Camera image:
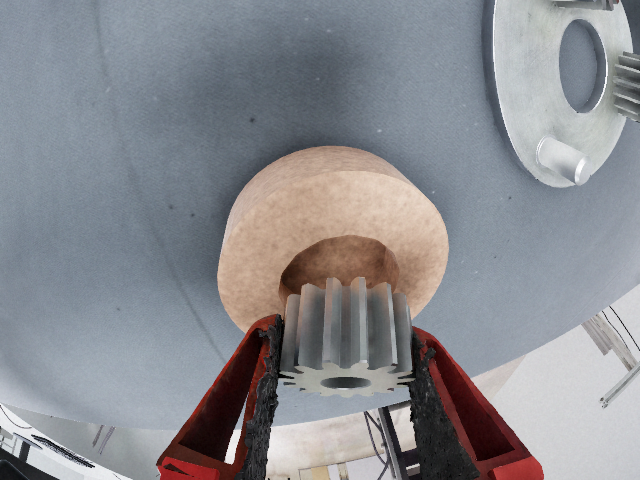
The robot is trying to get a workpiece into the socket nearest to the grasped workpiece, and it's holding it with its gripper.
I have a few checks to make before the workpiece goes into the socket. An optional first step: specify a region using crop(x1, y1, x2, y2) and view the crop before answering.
crop(230, 210, 470, 450)
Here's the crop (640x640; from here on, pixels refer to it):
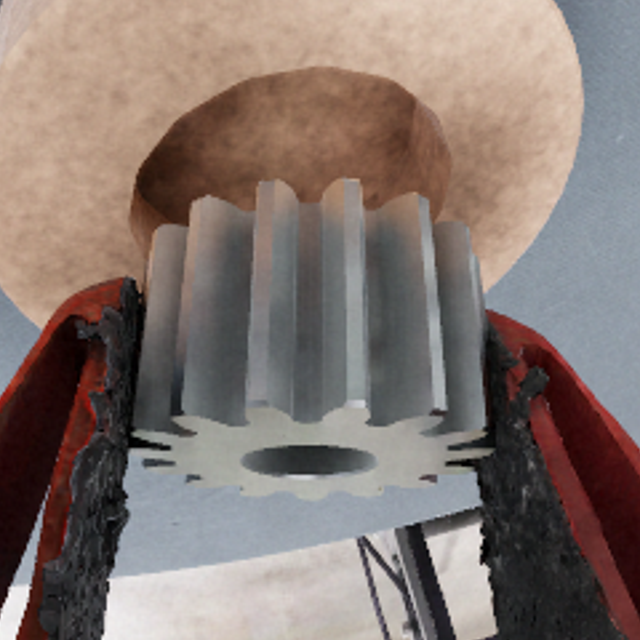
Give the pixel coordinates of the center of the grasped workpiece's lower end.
x=312, y=270
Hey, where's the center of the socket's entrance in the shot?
x=295, y=206
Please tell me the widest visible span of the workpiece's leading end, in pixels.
331
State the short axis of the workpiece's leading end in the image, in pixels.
161
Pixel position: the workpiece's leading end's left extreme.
x=154, y=280
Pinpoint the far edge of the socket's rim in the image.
x=325, y=303
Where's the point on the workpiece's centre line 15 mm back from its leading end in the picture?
x=311, y=380
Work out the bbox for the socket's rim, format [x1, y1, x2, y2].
[129, 68, 450, 313]
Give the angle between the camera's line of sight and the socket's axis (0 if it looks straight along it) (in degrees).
45
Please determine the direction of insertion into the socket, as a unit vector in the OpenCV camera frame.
[-0.16, -0.55, 0.82]
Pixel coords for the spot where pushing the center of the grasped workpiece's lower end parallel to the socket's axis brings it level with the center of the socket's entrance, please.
x=296, y=219
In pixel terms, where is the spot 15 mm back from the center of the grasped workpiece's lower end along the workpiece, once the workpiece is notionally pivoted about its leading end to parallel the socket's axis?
x=341, y=364
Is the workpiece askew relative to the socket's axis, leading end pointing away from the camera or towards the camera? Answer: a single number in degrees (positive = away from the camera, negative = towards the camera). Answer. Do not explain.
-10
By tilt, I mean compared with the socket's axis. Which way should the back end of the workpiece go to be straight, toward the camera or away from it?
Toward the camera, by 10°.
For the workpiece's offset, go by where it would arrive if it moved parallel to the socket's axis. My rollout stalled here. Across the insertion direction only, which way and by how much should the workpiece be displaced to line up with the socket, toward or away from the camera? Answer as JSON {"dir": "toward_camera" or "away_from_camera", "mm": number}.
{"dir": "toward_camera", "mm": 2}
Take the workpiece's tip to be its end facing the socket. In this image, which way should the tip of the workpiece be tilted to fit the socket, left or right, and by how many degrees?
Left, 15 degrees
